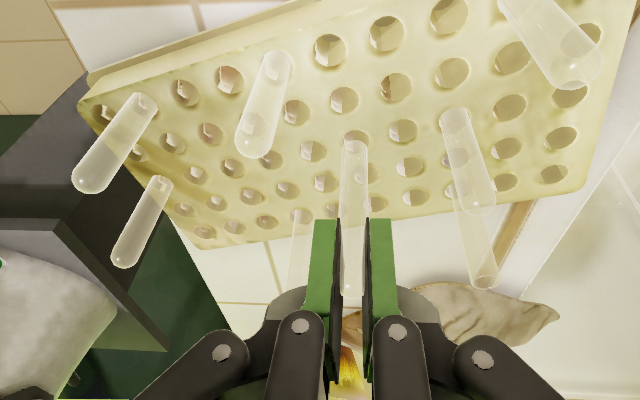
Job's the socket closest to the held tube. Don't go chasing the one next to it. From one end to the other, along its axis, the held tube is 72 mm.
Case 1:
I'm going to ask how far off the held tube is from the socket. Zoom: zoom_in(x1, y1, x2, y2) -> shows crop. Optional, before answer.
zoom_in(300, 130, 420, 250)
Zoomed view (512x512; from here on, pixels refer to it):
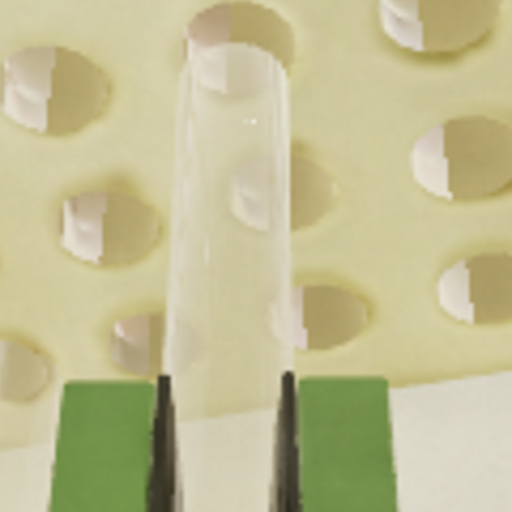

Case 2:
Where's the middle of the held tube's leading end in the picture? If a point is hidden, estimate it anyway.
(233, 83)

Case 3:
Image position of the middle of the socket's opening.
(237, 48)

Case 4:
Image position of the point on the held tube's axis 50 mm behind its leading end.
(226, 471)

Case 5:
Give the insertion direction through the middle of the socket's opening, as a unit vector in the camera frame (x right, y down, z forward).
[0.07, -0.73, 0.68]

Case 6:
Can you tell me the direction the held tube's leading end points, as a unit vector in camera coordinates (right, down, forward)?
[0.07, -0.74, 0.67]

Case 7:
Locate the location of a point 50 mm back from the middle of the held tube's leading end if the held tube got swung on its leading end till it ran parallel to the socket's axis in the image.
(227, 469)

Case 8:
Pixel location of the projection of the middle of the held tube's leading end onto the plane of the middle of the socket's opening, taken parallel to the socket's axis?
(233, 63)

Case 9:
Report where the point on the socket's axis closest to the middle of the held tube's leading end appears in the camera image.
(237, 68)

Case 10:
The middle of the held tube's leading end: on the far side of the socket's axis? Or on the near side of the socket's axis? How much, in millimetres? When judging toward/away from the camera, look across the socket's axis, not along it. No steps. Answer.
far side, 1.9 mm

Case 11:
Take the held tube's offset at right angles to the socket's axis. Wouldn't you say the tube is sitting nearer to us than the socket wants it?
No

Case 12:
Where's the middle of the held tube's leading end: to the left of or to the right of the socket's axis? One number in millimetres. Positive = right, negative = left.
-0.4
